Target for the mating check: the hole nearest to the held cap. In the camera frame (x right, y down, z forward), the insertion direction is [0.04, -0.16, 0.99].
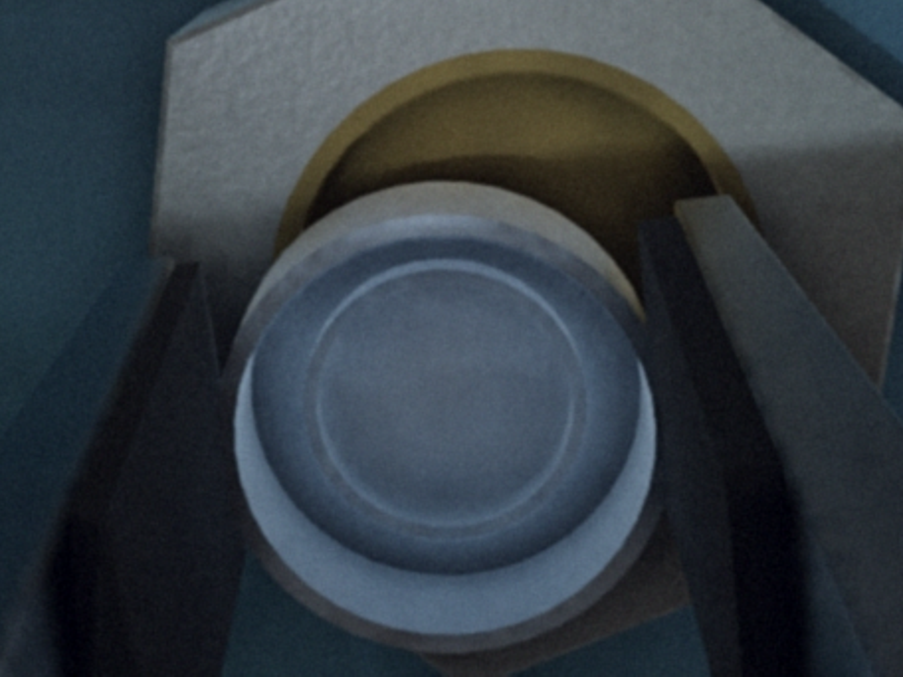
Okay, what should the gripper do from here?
Shift the held cap 7 mm right and 7 mm toward the camera. Then push it straight in.
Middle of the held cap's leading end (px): (444, 384)
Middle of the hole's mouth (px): (518, 295)
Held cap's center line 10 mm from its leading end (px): (443, 428)
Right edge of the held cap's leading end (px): (657, 367)
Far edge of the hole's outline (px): (537, 510)
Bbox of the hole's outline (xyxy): [292, 71, 747, 511]
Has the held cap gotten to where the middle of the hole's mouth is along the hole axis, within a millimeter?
Yes
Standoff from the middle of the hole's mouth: 1 mm
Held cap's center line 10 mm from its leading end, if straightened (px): (445, 427)
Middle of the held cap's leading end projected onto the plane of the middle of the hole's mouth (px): (444, 381)
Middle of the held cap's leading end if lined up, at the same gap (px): (518, 298)
